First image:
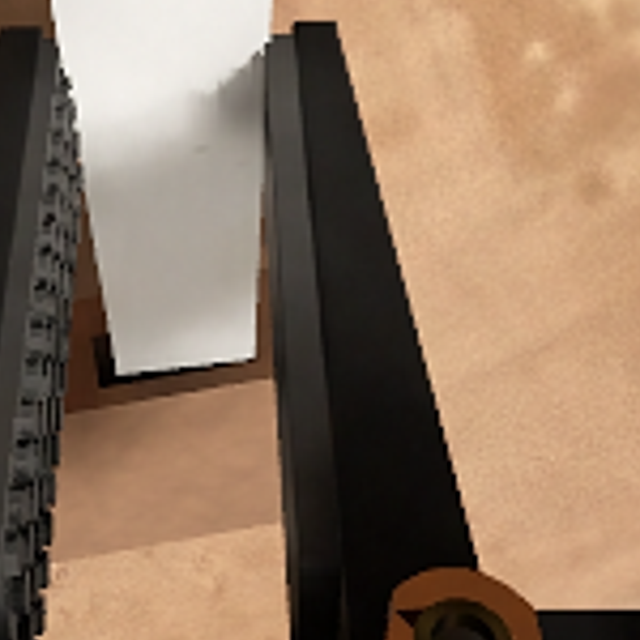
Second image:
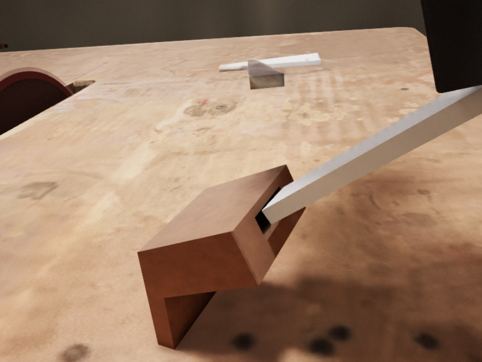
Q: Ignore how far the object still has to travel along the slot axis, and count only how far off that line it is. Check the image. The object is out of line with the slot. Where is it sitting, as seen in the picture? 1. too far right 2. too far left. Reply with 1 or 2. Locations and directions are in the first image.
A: 1
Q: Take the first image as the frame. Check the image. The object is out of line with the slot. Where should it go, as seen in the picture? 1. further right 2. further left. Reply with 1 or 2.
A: 2
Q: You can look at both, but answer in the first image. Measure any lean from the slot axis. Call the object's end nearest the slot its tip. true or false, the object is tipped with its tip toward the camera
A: false
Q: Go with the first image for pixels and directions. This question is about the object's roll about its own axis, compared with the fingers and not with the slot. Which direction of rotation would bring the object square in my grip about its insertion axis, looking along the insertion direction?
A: Clockwise
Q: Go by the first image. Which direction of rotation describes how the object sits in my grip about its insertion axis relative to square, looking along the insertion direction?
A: Counterclockwise
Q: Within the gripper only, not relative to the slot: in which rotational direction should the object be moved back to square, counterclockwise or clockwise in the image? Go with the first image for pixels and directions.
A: Clockwise
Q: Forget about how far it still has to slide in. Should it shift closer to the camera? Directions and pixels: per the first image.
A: No
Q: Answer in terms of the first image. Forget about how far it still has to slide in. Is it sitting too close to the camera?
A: Yes
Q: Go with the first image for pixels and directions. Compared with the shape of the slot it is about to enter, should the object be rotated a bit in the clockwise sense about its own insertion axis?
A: No
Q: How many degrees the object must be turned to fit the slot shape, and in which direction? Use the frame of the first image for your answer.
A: 4° counterclockwise
